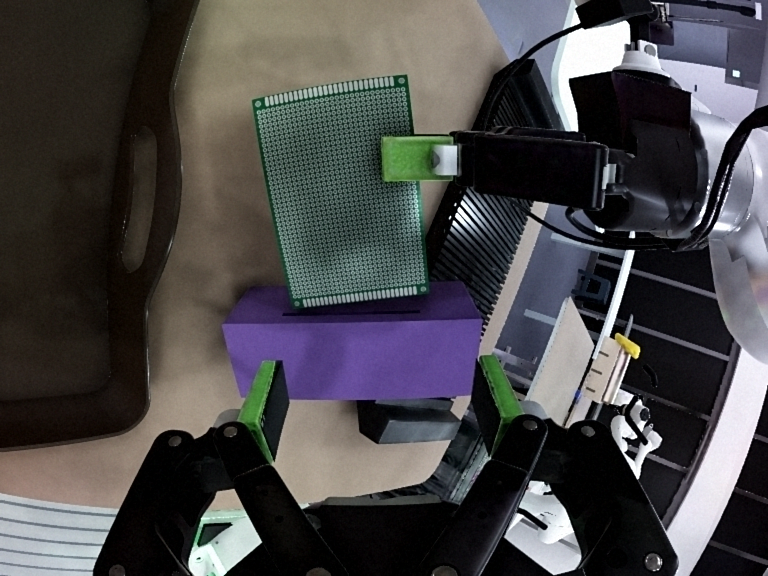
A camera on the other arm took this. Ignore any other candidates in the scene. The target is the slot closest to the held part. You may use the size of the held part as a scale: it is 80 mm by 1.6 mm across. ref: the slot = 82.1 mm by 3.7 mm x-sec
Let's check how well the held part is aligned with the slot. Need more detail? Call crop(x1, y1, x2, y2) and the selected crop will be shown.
crop(260, 30, 580, 350)
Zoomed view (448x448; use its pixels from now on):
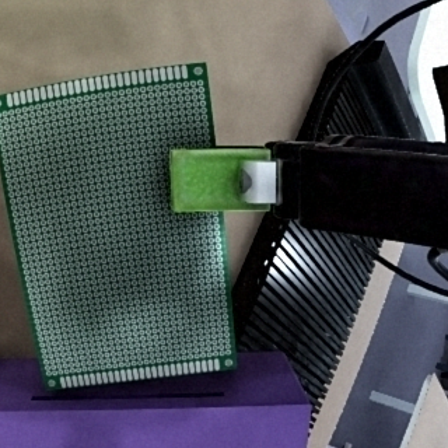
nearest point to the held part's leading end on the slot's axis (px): (125, 379)
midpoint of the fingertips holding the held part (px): (165, 179)
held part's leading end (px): (140, 379)
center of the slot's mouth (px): (126, 396)

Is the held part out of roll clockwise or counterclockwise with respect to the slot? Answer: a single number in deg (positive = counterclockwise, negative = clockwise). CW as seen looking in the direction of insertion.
0

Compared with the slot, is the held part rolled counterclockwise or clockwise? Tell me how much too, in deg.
0°
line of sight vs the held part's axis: 65°
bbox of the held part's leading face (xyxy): [46, 367, 236, 390]
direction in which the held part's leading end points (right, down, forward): [0.12, 0.91, 0.40]
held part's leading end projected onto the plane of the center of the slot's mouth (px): (140, 396)

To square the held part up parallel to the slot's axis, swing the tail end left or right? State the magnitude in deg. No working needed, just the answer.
6° right

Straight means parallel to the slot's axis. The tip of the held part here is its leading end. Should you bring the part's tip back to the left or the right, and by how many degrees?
The left, 6°
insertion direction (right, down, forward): [0.02, 0.92, 0.40]
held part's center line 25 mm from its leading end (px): (130, 322)
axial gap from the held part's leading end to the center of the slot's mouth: 8.1 mm
